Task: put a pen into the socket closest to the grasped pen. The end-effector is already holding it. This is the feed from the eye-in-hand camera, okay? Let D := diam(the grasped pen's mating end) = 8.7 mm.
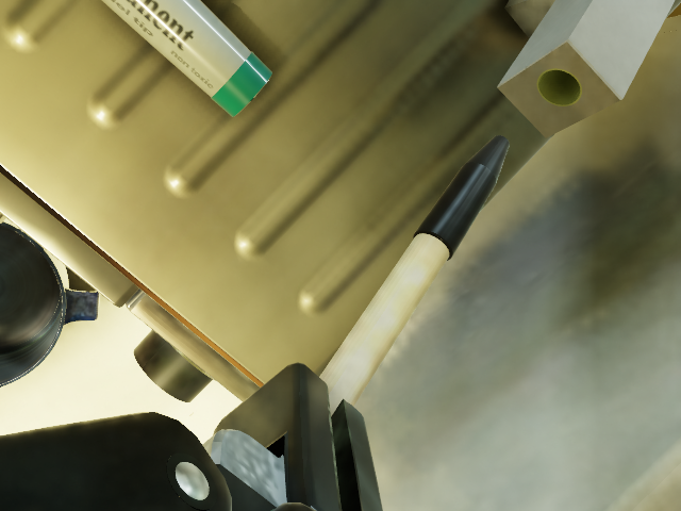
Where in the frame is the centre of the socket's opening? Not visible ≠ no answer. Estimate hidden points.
(559, 87)

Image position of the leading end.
(501, 141)

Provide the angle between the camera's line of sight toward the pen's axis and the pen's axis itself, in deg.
48 degrees

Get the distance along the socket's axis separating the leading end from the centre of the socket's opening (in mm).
15.9 mm

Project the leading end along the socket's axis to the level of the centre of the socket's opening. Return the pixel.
(529, 97)

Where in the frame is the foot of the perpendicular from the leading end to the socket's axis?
(531, 133)

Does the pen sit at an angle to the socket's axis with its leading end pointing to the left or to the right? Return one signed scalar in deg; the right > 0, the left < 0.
1

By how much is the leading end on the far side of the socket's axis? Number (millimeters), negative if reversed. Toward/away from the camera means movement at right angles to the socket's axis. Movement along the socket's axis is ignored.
6.9

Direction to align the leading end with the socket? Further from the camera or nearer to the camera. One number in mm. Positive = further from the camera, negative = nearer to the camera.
-6.9

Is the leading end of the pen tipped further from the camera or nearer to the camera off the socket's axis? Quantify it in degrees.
further, 1 degree
